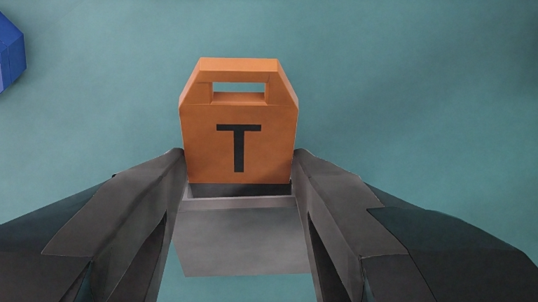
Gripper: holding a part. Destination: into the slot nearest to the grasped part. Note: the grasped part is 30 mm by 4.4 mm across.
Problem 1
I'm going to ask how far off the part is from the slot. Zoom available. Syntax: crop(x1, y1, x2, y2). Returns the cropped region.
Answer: crop(110, 0, 340, 230)
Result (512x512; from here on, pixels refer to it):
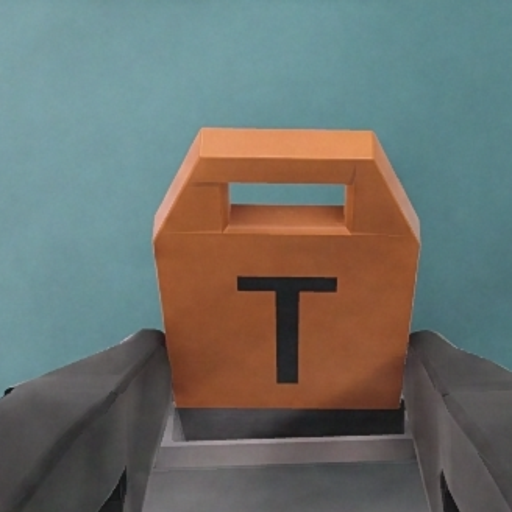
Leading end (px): [287, 395]
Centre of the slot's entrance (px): [289, 420]
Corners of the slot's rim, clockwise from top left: [174, 406], [404, 398], [406, 434], [171, 441]
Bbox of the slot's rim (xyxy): [171, 398, 406, 441]
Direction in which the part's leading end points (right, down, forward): [-0.04, 0.59, 0.81]
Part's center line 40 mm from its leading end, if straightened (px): [262, 190]
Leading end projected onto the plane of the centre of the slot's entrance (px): [289, 405]
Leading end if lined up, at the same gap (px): [287, 410]

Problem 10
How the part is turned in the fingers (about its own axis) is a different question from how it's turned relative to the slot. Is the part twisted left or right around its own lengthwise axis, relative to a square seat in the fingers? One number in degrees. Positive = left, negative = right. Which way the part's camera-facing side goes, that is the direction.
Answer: 0.2

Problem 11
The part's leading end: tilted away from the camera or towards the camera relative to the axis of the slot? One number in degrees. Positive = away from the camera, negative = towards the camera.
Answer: 1.3

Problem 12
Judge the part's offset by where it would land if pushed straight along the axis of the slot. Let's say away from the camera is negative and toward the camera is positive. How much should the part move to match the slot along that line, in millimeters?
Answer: +2.4 mm

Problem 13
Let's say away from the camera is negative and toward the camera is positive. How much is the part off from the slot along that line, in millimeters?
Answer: -2.4 mm

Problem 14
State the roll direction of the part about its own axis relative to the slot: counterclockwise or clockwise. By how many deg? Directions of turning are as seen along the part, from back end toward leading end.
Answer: Clockwise, 0.2°

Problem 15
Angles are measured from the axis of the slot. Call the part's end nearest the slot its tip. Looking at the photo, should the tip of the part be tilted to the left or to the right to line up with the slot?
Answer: To the right.

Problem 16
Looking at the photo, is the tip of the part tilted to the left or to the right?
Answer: To the left.
